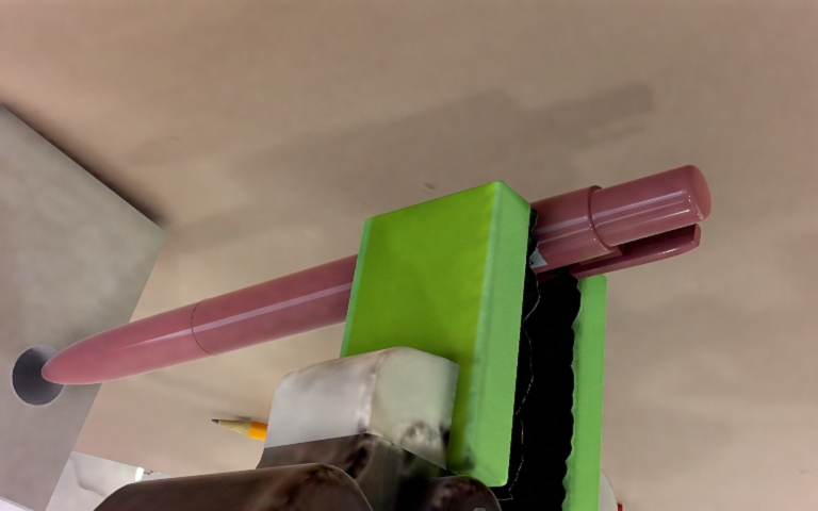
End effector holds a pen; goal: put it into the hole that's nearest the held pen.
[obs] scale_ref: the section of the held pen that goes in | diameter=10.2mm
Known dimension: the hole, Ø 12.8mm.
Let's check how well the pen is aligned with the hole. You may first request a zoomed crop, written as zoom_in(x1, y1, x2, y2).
zoom_in(0, 250, 240, 490)
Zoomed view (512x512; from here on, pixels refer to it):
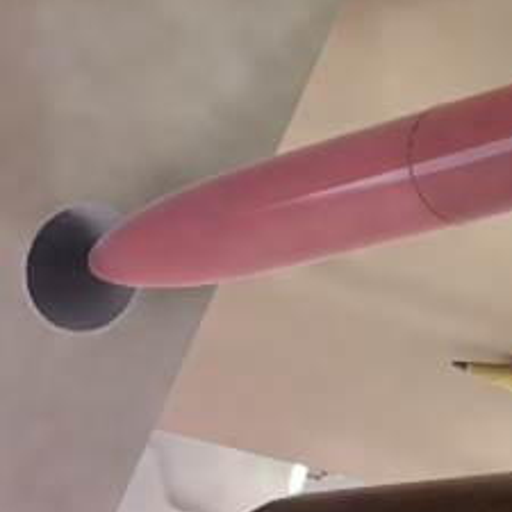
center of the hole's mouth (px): (84, 268)
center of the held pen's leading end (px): (102, 261)
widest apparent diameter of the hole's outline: 126 px
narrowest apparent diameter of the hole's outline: 112 px
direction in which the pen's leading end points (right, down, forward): [-0.78, 0.23, 0.59]
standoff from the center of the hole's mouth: 6 mm
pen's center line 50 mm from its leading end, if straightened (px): (445, 253)
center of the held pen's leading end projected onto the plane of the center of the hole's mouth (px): (69, 262)
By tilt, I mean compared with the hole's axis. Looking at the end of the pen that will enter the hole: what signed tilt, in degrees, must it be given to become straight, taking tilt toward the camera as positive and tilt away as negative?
3°
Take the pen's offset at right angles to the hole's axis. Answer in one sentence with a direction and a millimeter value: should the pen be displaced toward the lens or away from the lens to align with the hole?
It should be displaced 2 mm away from the lens.
